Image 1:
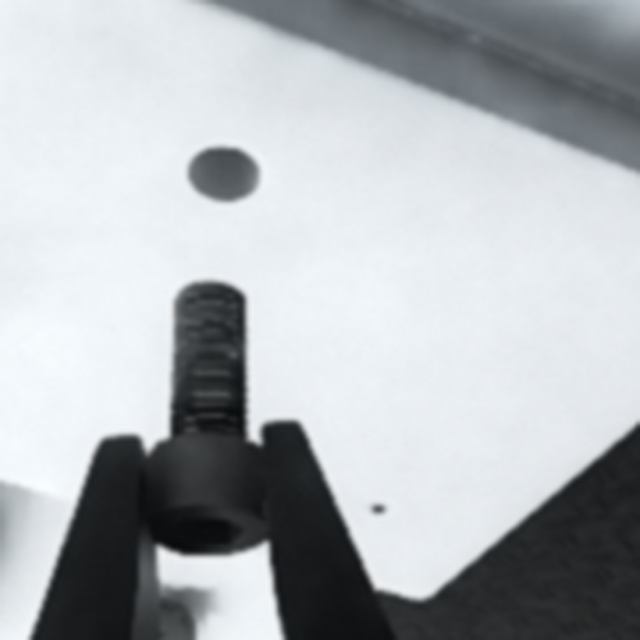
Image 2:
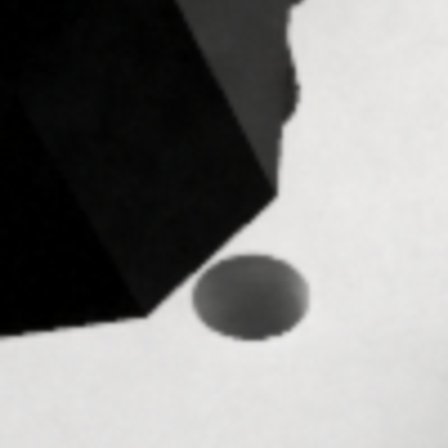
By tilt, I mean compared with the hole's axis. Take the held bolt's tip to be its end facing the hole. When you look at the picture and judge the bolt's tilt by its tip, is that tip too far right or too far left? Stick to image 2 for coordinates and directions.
The tip is too far right.
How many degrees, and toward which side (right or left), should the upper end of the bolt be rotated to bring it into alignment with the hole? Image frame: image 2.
7.7° to the right
